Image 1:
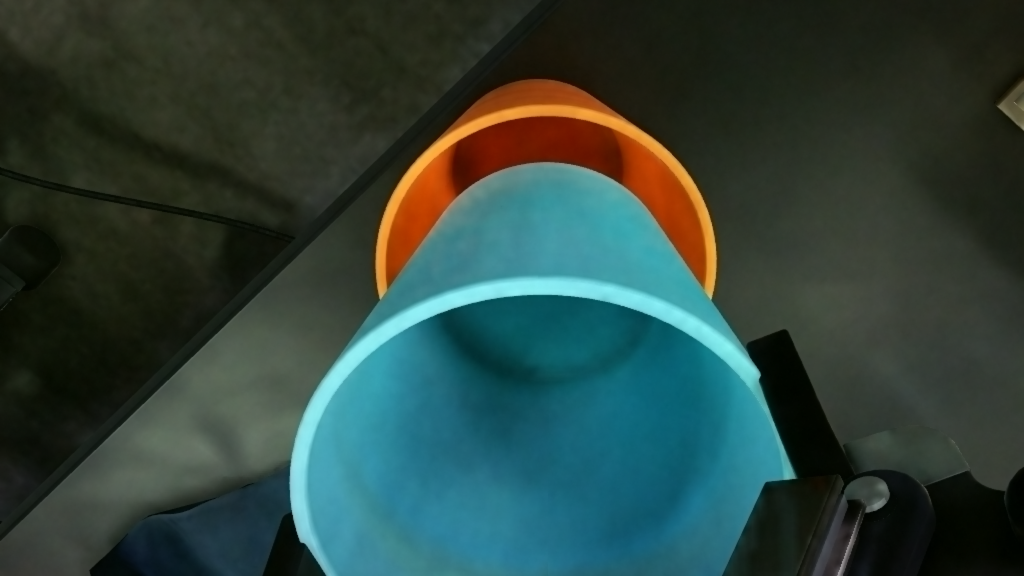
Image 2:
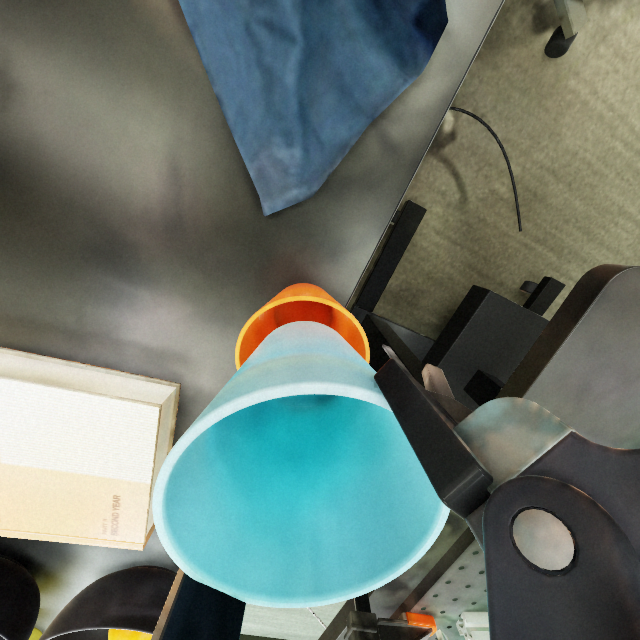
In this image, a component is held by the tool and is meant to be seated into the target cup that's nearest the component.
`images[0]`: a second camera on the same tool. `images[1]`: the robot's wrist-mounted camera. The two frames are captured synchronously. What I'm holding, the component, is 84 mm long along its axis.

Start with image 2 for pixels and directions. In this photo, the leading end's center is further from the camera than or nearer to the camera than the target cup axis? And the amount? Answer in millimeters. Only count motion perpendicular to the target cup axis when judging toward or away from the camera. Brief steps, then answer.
Image 2: leading end at (304, 366), target cup at (303, 361)
Image 1: leading end at (546, 276), target cup at (546, 273)
Let g be the gap along the axis, d the offset away from image 2's camera, and s the offset to the right in image 2
s ≈ 0.4 mm
In image 2 it looks 3.0 mm out along the axis: 0.49 g + 0.87 d = 3.0
In image 1 it looks 0.8 mm out along the axis: 0.39 g - 0.82 d - 0.43 s = 0.8
Solving: g = 4.5 mm, d = 0.9 mm
Answer: Further, 0.9 mm

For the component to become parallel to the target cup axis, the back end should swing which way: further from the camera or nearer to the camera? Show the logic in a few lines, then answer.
If it were straight, the component would be seen about 31° from end-on
It's seen about 28° from end-on
Its back end leans 31 - 28 = 3° nearer to the camera, so its leading end points further from the camera
Answer: Further

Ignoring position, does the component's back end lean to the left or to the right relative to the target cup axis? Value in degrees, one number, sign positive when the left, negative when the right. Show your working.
Leading end at (304, 366)
50 mm back along its center line: (306, 426)
If it were straight, that would be at (304, 432)
The difference has a component of 2.1 px to the right
At about 2.57 px/mm, that's 2.1 / 2.57 = 0.8 mm
Its back end leans asin(0.8 / 50) = 1° that way, so its leading end points to the left
Answer: -1

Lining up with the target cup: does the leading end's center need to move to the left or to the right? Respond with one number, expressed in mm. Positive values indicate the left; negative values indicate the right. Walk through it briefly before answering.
Leading end at (304, 366), target cup at (303, 361)
Gap along the axis ≈ 4.4 mm
Pushed straight in, it lands at (304, 362)
Its miss has a component of 0.7 px to the right
Scale that way ≈ 1.7 px/mm
Offset = 0.7 / 1.7 = 0.4 mm
Answer: 0.4
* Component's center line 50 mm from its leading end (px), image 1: (544, 393)
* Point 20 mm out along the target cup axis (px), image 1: (549, 309)
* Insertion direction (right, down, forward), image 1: [0.00, -0.40, 0.92]
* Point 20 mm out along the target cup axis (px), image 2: (303, 380)
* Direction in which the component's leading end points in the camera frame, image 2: [-0.08, -0.30, 0.95]
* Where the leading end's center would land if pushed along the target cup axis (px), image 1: (546, 269)
